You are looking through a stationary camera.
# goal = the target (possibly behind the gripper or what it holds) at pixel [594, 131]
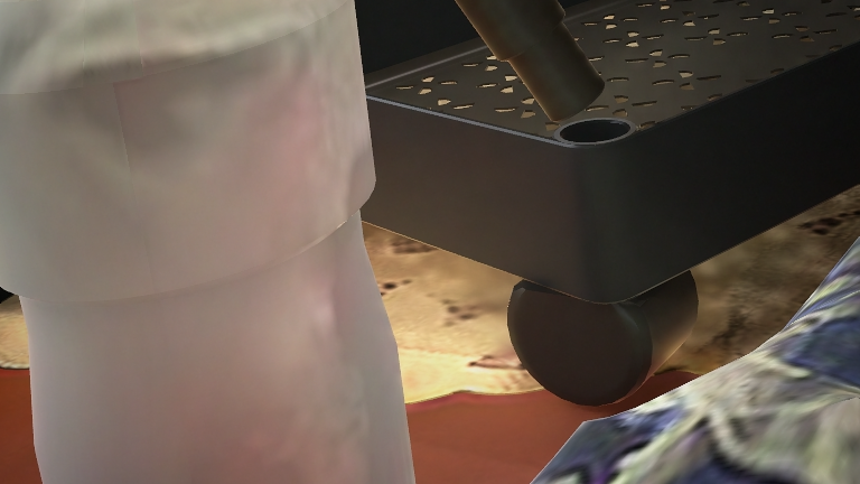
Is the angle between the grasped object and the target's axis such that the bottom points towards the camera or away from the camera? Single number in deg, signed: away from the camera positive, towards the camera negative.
0
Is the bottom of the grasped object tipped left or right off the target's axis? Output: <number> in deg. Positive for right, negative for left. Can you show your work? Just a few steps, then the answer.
Bottom at (579, 103)
20 mm back along its center line: (524, 25)
If it were straight, that would be at (570, 8)
The difference has a component of 47.5 px left
At about 4.96 px/mm, that's 47.5 / 4.96 = 9.6 mm
Its back end leans asin(9.6 / 20) = 29° that way, so its bottom points right
Final answer: 29
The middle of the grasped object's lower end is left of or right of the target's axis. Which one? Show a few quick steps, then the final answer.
Bottom at (579, 103), target at (594, 131)
Gap along the axis ≈ 6.3 mm
Pushed straight in, it lands at (581, 131)
Its miss has a component of 13.2 px left
Scale that way ≈ 4.83 px/mm
Offset = 13.2 / 4.83 = 2.7 mm
Final answer: Left
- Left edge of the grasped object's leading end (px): (551, 121)
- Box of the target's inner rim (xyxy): [561, 120, 628, 142]
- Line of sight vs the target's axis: 72 degrees
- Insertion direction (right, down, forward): [0.13, 0.92, 0.37]
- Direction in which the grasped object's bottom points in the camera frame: [0.59, 0.76, 0.27]
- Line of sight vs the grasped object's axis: 75 degrees
